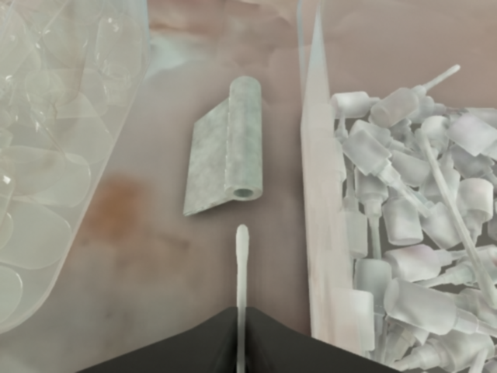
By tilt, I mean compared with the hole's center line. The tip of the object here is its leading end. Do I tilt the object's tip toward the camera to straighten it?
No.
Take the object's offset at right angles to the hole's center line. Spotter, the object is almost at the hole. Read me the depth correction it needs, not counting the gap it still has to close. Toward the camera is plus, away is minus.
+3.4 mm
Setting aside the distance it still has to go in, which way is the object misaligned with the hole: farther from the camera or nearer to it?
Farther
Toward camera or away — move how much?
3.4 mm toward the camera.
